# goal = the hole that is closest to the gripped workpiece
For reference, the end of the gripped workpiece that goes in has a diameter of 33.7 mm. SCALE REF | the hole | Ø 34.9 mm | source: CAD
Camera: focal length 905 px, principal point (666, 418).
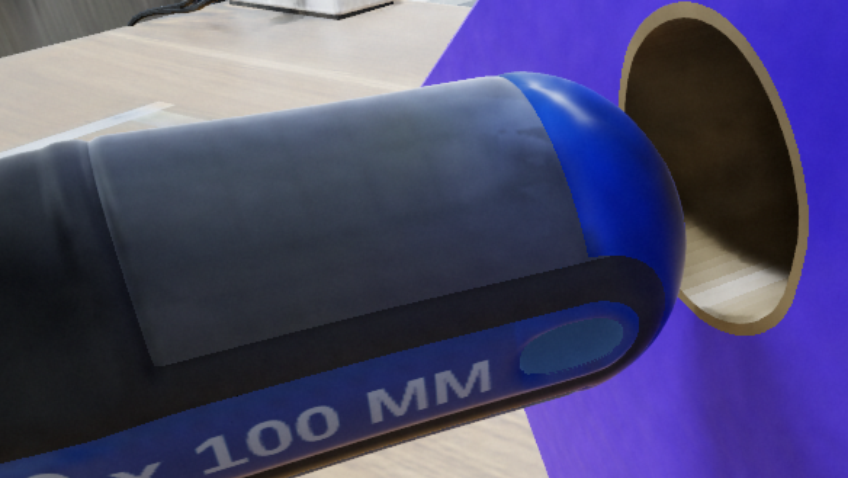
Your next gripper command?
Tilt the gripped workpiece's tail end 4° toward the bottom of the picture, pivoting on its leading end. Move the gripped workpiece 1.9 mm toward the top of the picture. Then slide it straight in.
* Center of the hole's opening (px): (701, 180)
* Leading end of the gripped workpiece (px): (658, 211)
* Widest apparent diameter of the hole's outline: 313 px
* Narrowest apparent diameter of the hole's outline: 159 px
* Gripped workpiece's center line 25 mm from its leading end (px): (445, 261)
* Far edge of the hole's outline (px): (636, 201)
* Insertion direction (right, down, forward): [0.84, -0.36, 0.41]
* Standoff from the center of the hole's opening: 6.6 mm
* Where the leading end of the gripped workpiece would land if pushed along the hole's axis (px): (705, 196)
